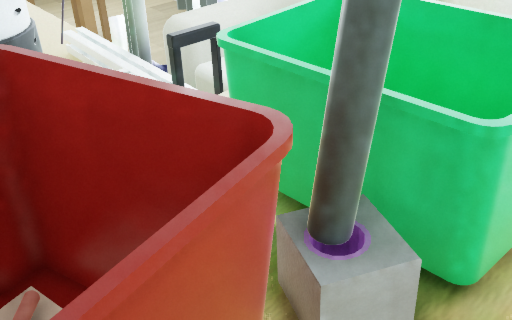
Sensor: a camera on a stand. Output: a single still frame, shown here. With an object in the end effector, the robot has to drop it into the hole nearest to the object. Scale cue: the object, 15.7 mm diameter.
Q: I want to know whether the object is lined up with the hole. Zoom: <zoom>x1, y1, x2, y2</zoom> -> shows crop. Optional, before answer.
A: <zoom>250, 110, 440, 300</zoom>
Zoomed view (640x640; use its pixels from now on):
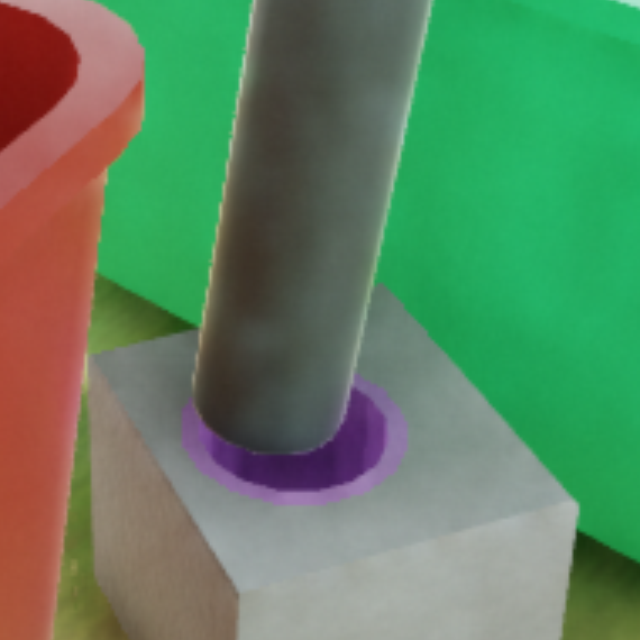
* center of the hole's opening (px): (293, 428)
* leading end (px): (265, 414)
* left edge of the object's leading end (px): (189, 403)
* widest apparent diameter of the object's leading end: 154 px
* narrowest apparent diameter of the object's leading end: 93 px
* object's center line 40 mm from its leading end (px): (327, 79)
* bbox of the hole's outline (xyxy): [199, 371, 389, 490]
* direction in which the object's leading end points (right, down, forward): [-0.08, 0.85, 0.52]
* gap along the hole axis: 1.6 mm
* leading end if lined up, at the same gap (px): (293, 416)
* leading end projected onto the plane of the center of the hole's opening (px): (265, 426)
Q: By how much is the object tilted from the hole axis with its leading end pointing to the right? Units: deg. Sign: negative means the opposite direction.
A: -7
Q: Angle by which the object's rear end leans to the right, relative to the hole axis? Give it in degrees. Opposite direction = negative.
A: 7
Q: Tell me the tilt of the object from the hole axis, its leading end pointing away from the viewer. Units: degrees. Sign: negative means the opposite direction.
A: -1
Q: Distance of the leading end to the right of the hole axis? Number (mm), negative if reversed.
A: -2.9
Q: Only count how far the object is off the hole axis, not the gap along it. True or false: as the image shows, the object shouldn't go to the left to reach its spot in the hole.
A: True
